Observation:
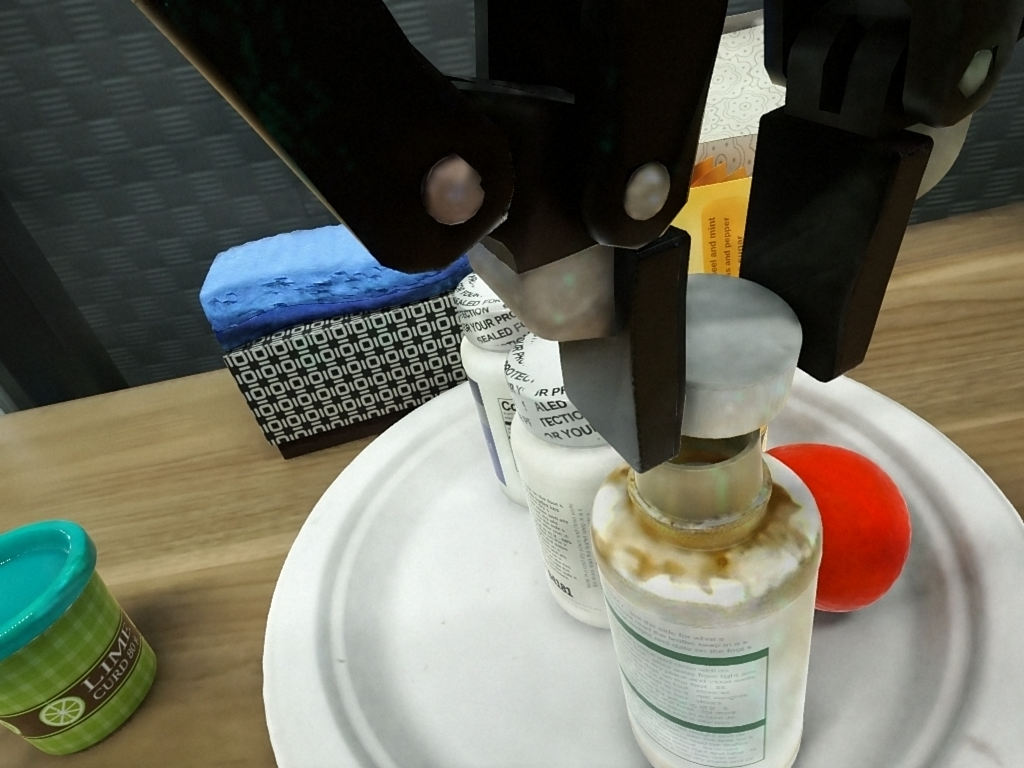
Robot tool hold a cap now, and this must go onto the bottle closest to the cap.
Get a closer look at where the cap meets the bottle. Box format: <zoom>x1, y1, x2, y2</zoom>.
<zoom>580, 250, 830, 500</zoom>
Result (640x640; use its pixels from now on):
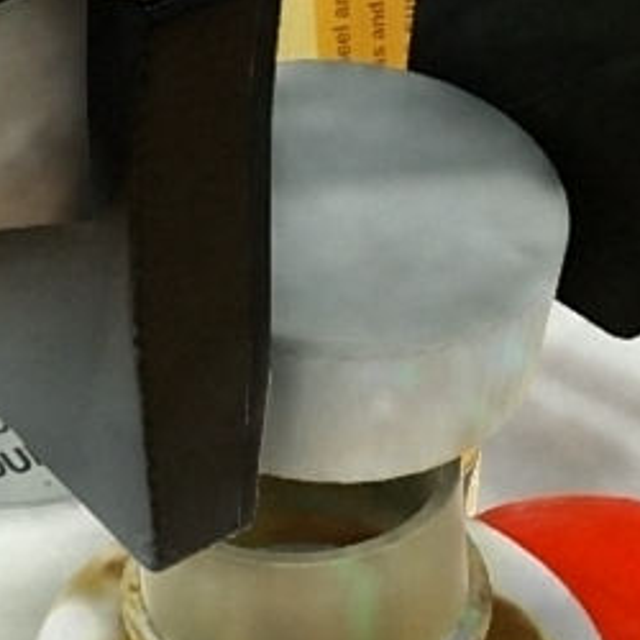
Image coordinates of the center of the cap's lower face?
(309,322)
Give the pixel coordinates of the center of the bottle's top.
(292,454)
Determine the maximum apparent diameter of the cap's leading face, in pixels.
443
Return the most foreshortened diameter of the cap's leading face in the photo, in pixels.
298
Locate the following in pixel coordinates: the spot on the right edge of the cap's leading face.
(535,331)
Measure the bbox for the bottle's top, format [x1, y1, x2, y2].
[130, 362, 463, 561]
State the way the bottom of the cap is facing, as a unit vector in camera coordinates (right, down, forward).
[0.11, 0.70, 0.71]
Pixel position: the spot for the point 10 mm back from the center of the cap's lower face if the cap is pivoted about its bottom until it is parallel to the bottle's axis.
(303,186)
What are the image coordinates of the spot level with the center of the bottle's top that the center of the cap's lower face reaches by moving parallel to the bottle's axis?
(315,447)
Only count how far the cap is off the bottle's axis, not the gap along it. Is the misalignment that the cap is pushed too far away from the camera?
Yes
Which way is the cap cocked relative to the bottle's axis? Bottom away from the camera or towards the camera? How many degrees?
11 deg away
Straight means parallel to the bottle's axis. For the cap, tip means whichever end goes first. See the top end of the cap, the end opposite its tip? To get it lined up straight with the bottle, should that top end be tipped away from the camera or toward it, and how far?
Away from the camera, 11 degrees.
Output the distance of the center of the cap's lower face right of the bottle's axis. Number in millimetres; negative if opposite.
1.5
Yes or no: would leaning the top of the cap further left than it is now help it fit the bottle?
yes
